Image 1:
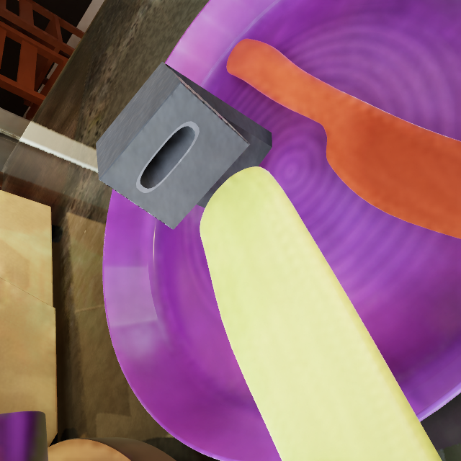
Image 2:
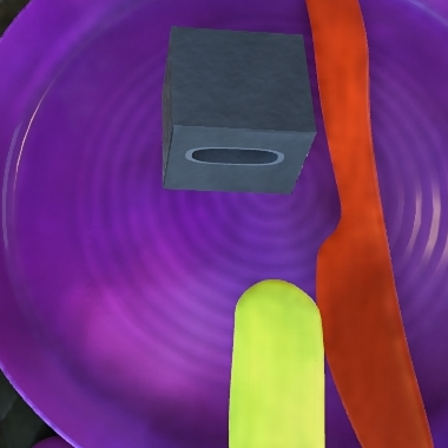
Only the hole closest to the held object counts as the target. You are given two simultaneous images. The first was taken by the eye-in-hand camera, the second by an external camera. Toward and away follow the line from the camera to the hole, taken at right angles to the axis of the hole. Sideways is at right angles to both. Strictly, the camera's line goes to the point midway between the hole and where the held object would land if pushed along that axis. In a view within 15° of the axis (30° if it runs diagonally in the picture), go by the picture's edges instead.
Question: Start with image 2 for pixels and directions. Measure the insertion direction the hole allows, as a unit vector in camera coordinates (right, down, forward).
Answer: [-0.02, -0.82, 0.57]
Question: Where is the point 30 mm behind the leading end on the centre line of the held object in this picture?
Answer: [279, 414]
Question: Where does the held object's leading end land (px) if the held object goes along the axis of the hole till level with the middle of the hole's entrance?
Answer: [264, 164]
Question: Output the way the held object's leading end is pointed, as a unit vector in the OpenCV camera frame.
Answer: [0.04, -0.82, 0.58]
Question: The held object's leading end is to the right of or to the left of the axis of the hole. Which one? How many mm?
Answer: Right, 7 mm
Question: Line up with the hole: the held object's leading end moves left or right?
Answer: Left
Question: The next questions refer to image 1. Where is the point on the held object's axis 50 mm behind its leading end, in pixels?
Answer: [315, 368]
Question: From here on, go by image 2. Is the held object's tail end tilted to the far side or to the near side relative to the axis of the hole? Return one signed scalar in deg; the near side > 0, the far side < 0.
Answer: 1
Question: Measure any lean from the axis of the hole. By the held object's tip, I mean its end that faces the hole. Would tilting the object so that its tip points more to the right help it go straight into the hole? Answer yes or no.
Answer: no
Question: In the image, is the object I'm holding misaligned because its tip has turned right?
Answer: Yes
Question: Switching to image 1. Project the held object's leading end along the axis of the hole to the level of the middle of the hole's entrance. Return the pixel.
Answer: [193, 142]
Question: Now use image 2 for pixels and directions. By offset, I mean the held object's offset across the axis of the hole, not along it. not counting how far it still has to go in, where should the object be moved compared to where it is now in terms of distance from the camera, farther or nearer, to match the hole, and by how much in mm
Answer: nearer, 4 mm
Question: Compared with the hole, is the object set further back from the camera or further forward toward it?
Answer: Further back
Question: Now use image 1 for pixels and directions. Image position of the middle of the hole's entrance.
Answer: [167, 158]
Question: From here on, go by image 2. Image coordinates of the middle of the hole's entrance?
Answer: [235, 156]
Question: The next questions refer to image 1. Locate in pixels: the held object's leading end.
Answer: [224, 188]
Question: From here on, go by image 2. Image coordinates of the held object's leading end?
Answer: [275, 280]
